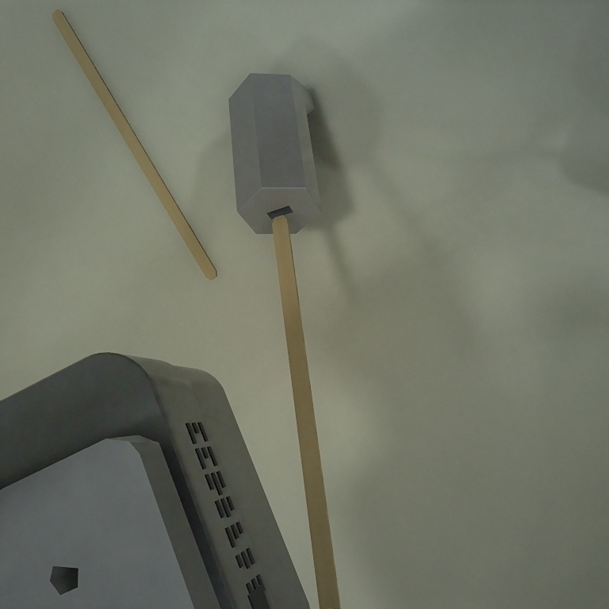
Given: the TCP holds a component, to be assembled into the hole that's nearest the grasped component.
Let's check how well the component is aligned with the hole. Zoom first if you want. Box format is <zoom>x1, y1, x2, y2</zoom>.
<zoom>200, 170, 330, 300</zoom>
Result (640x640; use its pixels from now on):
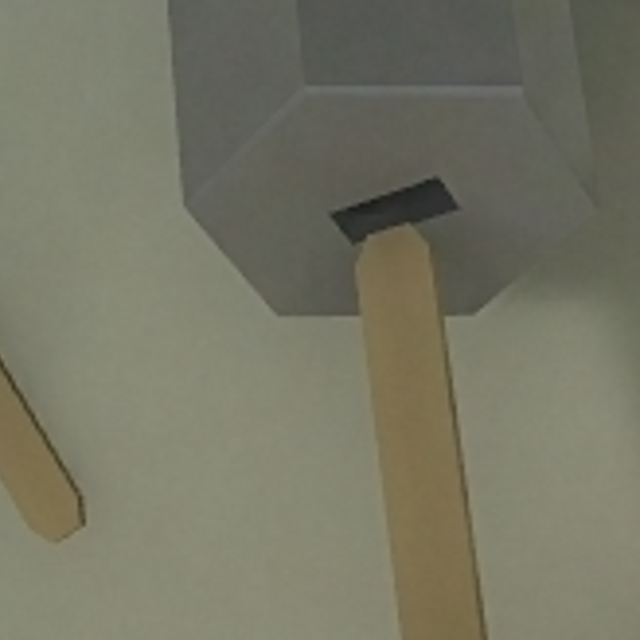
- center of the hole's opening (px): (394, 211)
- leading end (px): (391, 233)
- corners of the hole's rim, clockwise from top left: (328, 213), (438, 176), (461, 208), (352, 245)
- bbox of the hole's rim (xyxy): [328, 176, 461, 245]
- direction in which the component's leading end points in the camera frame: [-0.13, -0.90, 0.41]
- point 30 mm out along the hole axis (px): (437, 579)
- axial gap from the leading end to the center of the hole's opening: 2 mm
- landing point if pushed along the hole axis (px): (389, 215)

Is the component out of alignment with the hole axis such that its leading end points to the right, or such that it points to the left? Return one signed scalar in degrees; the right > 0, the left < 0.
-1

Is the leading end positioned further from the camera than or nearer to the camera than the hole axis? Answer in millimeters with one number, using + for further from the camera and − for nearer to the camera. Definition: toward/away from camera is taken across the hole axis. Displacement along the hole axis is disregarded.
0

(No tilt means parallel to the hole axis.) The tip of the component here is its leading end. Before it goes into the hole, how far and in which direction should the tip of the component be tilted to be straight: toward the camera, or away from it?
5° away from the camera
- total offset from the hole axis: 1 mm
